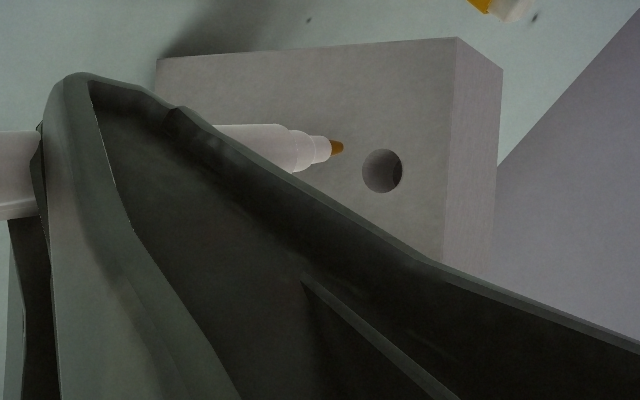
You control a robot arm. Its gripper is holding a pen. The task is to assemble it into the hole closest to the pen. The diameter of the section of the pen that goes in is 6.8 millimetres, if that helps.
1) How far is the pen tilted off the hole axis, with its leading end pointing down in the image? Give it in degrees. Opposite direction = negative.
-9
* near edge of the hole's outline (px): (402, 174)
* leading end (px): (339, 147)
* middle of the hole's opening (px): (381, 170)
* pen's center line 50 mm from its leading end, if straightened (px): (118, 104)
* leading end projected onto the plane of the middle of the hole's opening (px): (380, 155)
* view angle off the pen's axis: 35 degrees
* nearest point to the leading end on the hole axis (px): (340, 164)
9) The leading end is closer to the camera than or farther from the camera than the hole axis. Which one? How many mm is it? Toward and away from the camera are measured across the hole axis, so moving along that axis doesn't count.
farther, 0.8 mm
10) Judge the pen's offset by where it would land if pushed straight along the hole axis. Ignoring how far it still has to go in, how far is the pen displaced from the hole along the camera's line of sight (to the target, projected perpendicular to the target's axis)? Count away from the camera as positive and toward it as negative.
+0.8 mm
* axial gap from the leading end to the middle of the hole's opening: 16.8 mm
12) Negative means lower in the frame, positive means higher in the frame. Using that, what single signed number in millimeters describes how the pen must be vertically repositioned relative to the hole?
-3.0 mm
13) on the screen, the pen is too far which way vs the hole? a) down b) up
b
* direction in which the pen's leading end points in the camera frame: [0.60, -0.11, 0.79]
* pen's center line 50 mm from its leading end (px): (91, 167)
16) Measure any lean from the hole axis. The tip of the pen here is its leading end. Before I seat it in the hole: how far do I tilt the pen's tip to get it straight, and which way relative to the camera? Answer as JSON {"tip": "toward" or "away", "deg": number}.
{"tip": "away", "deg": 4}
